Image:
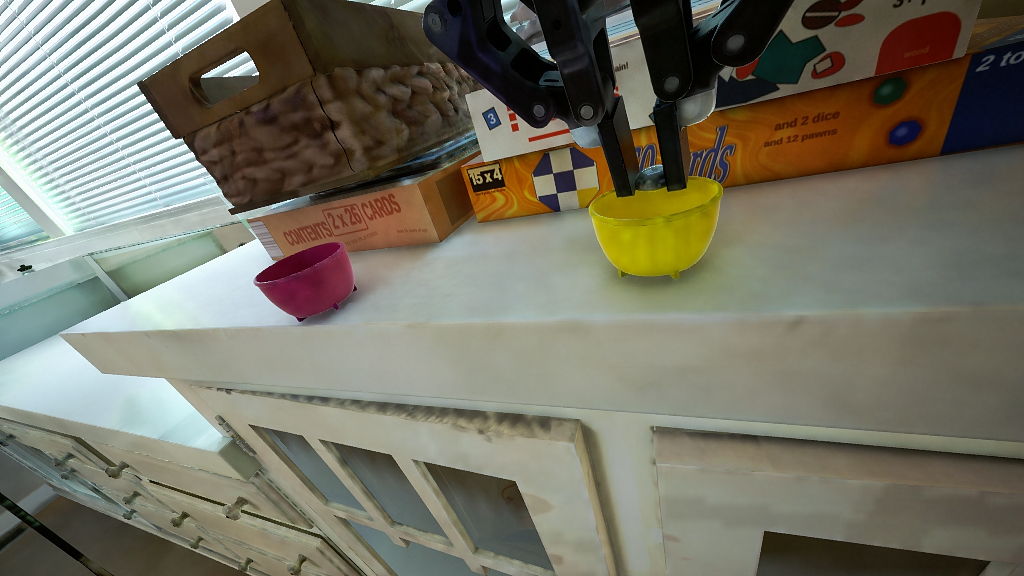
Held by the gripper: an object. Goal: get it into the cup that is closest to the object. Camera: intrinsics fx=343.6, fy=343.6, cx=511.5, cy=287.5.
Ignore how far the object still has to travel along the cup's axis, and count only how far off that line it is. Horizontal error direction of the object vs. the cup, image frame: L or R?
R

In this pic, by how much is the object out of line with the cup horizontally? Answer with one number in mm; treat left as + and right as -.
-2.4 mm

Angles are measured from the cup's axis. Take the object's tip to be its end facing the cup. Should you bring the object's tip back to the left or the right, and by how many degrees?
The left, 5°

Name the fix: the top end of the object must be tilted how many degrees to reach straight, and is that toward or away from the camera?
6 degrees away from the camera
